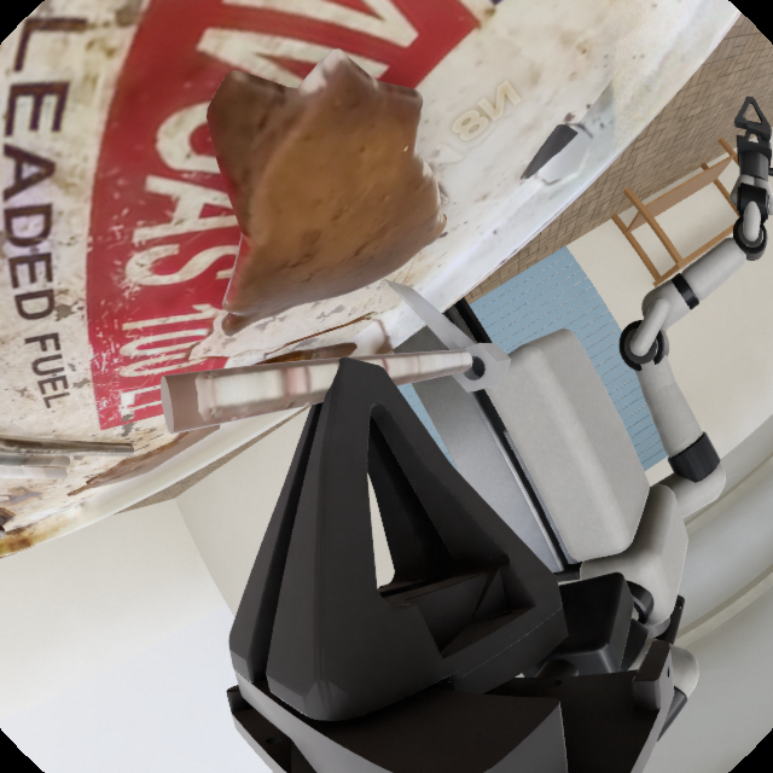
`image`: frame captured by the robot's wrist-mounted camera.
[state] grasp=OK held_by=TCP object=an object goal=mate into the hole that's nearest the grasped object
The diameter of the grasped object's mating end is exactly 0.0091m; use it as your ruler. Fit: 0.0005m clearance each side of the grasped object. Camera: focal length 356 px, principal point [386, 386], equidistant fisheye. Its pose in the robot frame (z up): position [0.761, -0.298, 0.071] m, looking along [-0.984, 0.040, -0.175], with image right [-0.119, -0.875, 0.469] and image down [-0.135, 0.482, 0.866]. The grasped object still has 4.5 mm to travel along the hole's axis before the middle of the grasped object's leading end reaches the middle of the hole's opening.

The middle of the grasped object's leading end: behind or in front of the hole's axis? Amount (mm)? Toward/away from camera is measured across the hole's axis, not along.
2 mm behind
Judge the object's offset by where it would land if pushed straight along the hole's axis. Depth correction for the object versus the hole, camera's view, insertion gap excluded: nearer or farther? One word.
nearer
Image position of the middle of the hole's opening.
[473, 368]
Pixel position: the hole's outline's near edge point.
[485, 366]
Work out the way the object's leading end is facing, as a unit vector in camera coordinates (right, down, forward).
[0.69, -0.13, 0.71]
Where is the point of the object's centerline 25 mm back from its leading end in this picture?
[425, 365]
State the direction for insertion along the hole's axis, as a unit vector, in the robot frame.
[-0.88, -0.47, 0.00]
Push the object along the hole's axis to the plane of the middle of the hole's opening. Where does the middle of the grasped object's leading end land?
[467, 360]
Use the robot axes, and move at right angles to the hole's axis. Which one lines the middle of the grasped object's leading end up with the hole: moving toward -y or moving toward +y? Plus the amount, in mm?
0 mm
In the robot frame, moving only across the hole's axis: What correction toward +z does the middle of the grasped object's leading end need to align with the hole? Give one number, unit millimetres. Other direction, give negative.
+4
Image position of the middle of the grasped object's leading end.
[464, 360]
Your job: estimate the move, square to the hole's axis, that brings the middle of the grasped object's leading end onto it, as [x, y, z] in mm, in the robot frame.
[0.2, -0.4, 4.1]
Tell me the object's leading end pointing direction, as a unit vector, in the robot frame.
[-0.76, -0.64, 0.09]
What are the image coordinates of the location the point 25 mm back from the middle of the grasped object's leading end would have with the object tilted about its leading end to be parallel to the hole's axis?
[440, 363]
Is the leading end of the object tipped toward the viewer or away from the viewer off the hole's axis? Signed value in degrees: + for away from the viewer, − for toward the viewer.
-13
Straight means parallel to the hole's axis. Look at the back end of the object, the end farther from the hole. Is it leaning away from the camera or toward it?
Away
